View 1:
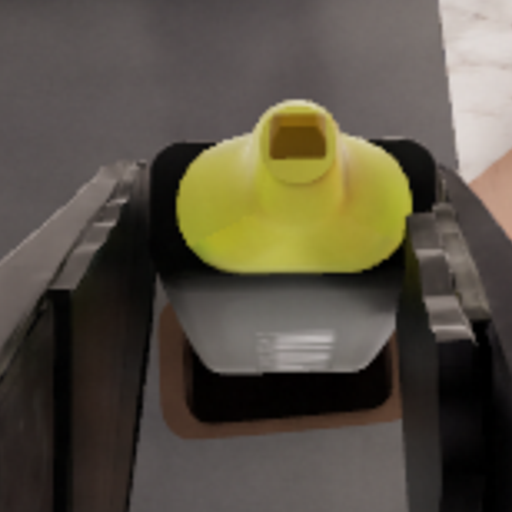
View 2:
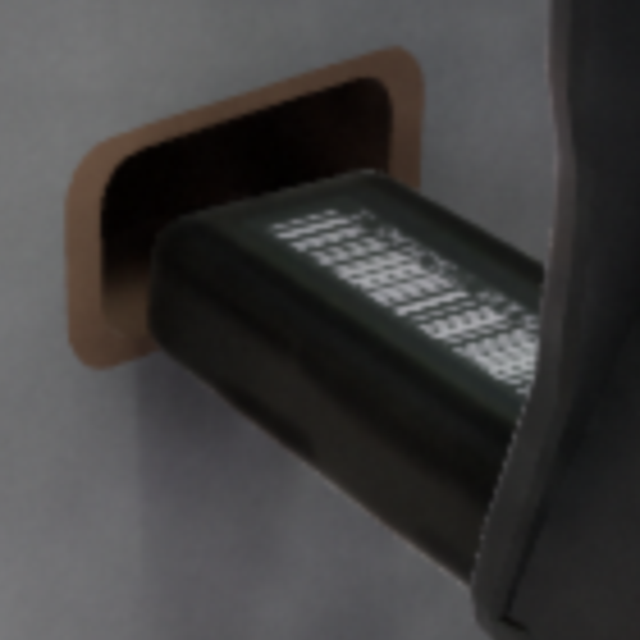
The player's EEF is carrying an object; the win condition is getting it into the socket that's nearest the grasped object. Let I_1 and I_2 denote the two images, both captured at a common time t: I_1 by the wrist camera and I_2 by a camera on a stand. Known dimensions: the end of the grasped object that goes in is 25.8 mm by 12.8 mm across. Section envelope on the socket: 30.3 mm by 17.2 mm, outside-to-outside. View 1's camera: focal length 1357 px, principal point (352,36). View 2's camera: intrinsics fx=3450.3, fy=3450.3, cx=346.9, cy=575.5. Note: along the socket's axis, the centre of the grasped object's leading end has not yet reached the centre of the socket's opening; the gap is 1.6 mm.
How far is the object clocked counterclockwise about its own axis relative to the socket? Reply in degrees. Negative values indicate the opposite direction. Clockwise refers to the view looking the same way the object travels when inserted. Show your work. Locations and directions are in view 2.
Across its leading end, its midline runs from (253,314) to (263,185)
Matched to the socket, that would run from (257,313) to (259,186)
So it's rolled about 4° clockwise
Answer: -4
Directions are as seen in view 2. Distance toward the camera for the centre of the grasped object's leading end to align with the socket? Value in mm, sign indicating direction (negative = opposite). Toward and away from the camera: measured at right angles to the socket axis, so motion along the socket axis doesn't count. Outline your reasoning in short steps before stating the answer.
Leading end at (258,250), socket at (250,206)
Gap along the axis ≈ 1.6 mm
Pushed straight in, it lands at (246,243)
Its miss has a component of 16.3 px away from the camera
Scale that way ≈ 8.39 px/mm
Offset = 16.3 / 8.39 = 1.9 mm
Answer: 1.9
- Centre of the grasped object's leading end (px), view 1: (287,331)
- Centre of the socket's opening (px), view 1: (287,356)
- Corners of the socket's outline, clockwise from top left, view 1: (180,306), (384,289), (396,408), (186,427)
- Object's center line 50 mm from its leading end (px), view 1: (291,258)
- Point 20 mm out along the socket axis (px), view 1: (285,335)
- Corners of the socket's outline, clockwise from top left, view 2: (100,162), (393,65), (387,246), (102,350)
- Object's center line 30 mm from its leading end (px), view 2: (487,403)
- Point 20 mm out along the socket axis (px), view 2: (404,301)
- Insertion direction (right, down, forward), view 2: [-0.63, -0.45, 0.64]
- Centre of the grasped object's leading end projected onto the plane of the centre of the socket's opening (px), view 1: (287,333)
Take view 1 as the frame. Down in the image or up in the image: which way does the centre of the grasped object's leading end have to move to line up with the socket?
Down
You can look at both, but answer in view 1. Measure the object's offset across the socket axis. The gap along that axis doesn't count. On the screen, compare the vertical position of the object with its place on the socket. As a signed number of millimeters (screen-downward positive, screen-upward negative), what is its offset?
-3.4 mm
